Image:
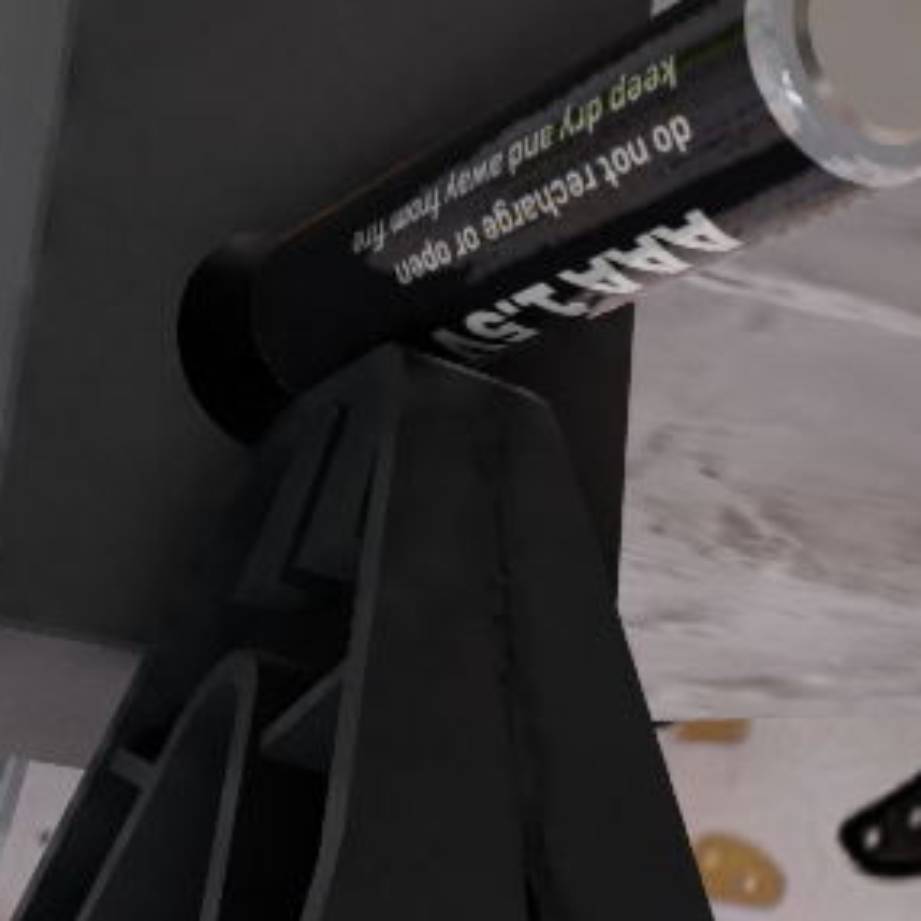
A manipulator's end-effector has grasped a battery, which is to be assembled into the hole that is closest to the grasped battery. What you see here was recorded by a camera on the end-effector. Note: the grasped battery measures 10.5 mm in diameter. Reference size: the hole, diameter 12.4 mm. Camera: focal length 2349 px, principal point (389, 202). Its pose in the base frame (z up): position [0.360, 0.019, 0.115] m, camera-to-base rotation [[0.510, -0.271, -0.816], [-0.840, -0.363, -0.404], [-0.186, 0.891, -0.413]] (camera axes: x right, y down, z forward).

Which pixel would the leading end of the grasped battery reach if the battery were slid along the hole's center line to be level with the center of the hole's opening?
(306, 334)

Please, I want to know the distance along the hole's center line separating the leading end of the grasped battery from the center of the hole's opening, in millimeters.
1.8

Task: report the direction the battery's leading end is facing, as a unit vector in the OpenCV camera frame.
[-0.50, 0.29, 0.82]

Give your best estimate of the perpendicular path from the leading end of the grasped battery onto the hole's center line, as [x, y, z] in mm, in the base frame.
[0.0, 1.3, 1.0]

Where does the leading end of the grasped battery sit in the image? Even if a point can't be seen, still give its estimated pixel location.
(322, 326)

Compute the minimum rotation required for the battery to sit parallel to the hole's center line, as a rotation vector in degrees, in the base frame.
[0, -1, -1]

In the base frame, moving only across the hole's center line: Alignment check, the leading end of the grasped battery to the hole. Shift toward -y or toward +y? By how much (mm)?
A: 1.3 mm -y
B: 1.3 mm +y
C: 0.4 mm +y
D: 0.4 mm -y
B

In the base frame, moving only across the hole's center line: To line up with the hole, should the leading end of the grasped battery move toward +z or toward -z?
+z

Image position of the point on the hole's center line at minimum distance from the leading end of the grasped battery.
(298, 335)

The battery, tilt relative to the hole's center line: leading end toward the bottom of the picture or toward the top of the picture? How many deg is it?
1° down

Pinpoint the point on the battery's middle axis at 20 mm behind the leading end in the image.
(526, 222)

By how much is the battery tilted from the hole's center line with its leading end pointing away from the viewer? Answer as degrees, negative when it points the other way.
0

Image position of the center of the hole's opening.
(281, 343)

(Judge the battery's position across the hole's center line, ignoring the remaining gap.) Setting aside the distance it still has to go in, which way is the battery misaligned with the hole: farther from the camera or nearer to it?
Farther

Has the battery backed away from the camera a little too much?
Yes

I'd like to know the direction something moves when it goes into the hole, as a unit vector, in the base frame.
[-1.00, 0.00, 0.00]

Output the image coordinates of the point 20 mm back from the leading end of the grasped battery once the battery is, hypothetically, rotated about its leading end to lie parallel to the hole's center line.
(532, 228)

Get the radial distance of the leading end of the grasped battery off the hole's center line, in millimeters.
1.6
